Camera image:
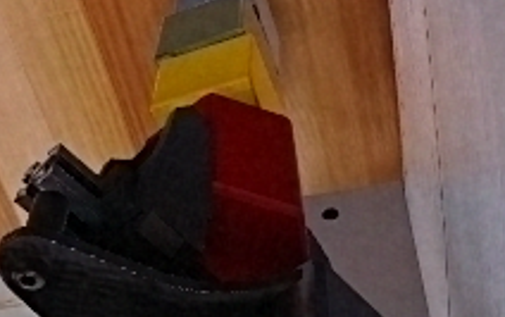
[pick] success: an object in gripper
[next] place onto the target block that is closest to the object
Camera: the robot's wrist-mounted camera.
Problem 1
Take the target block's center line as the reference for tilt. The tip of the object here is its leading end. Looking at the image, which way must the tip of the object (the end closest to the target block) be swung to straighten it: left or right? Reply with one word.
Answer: right

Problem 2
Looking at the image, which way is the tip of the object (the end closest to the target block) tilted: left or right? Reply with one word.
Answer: left

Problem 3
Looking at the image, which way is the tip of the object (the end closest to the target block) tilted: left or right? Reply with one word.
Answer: left

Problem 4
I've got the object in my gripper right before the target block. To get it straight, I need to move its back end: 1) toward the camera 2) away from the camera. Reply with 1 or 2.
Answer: 2

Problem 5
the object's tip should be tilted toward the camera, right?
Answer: yes

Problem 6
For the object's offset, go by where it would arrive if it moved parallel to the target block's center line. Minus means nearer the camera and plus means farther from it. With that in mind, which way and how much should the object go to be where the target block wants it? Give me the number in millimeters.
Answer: +4.3 mm

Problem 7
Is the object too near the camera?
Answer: Yes

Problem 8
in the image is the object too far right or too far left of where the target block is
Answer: too far right

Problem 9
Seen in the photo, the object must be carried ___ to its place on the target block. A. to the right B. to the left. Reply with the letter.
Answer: B
